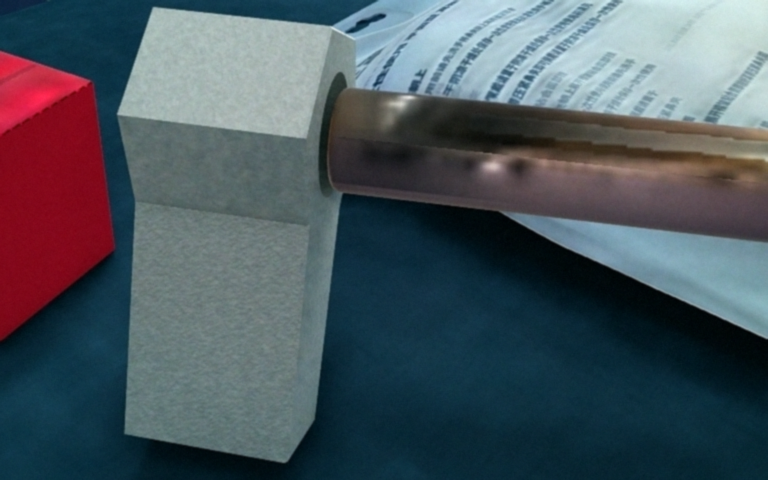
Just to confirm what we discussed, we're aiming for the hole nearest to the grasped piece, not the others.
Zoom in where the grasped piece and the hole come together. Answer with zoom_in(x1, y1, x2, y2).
zoom_in(250, 0, 700, 450)
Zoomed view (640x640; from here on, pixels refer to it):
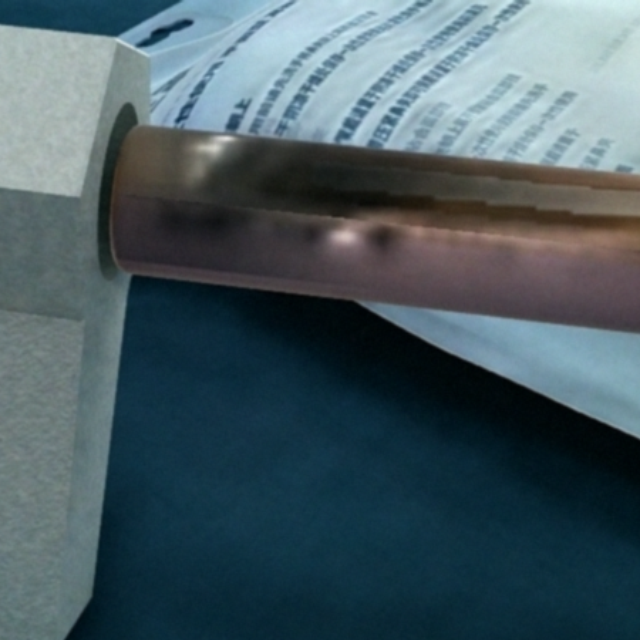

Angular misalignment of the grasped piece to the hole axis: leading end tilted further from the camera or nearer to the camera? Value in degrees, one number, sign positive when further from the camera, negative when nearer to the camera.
0

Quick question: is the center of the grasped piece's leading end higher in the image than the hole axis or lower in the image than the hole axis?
Lower

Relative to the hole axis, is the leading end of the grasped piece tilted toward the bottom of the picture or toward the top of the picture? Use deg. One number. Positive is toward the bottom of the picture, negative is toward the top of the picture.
1
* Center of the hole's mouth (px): [119, 192]
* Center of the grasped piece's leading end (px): [124, 198]
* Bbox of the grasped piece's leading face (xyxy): [107, 124, 140, 271]
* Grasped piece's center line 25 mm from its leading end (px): [279, 215]
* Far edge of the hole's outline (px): [137, 195]
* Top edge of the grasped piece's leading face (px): [132, 123]
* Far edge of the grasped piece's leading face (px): [138, 199]
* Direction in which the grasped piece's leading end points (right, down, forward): [-0.98, -0.12, 0.13]

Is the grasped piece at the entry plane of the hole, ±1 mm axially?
Yes
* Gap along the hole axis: 0 mm
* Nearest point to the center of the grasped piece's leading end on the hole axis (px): [122, 193]
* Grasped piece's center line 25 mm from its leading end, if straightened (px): [278, 217]
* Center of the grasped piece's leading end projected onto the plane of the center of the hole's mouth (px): [122, 197]
